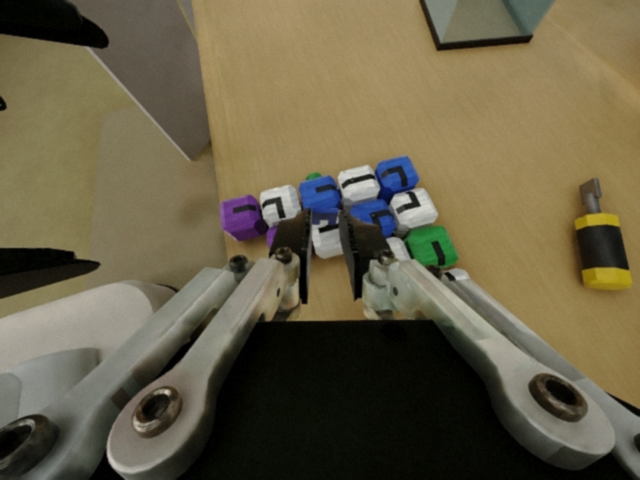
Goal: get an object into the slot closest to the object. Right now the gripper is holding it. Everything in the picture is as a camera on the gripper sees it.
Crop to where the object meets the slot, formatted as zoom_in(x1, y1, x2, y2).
zoom_in(260, 170, 360, 270)
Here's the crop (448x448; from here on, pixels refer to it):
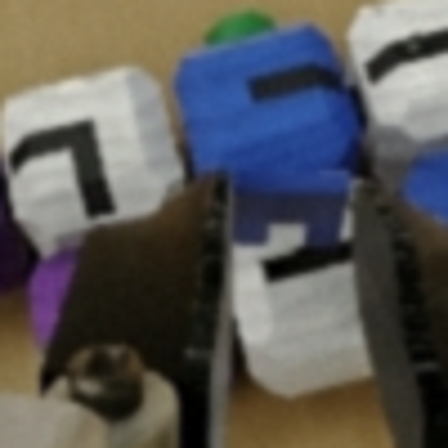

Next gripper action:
Swing the object's rear end 4° left and 3° away from the camera, pivoting on its bottom. Turn it 14° counterclockwise, as seen from its rear end. Shift the object 0.46 cm right. Then push it straight in.

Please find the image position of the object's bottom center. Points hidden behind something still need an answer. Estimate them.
(285, 243)

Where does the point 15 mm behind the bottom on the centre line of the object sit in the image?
(289, 203)

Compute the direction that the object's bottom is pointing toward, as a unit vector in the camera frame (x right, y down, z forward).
[-0.01, 0.30, 0.95]

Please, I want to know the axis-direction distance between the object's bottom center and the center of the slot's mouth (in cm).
0.51 cm

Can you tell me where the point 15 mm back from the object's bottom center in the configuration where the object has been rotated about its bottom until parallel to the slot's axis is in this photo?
(282, 199)

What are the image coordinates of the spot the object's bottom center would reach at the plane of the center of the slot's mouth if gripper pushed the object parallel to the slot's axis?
(287, 256)
